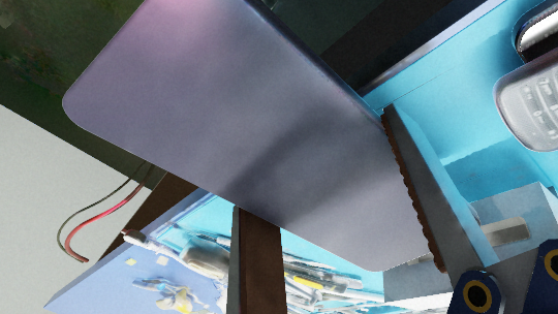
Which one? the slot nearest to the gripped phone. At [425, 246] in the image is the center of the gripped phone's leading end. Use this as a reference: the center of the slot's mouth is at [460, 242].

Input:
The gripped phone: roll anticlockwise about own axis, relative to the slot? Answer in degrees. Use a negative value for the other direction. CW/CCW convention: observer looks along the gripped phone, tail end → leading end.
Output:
9
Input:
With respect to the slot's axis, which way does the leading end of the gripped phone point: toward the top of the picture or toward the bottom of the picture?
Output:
down
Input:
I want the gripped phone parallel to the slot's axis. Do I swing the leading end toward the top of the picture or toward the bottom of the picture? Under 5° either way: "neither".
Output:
up
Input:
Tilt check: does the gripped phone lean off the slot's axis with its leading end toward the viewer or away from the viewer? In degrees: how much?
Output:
1° away
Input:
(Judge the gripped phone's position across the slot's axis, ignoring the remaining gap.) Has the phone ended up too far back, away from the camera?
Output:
Yes
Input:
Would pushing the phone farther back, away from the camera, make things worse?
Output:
Yes
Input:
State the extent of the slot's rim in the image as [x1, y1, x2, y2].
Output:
[405, 214, 531, 265]
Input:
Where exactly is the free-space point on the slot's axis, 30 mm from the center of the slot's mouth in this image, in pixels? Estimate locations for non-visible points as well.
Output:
[431, 229]
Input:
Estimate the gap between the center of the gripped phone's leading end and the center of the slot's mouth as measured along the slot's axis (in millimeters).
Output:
11
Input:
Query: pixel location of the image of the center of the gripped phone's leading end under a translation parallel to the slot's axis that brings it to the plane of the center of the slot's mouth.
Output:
[435, 250]
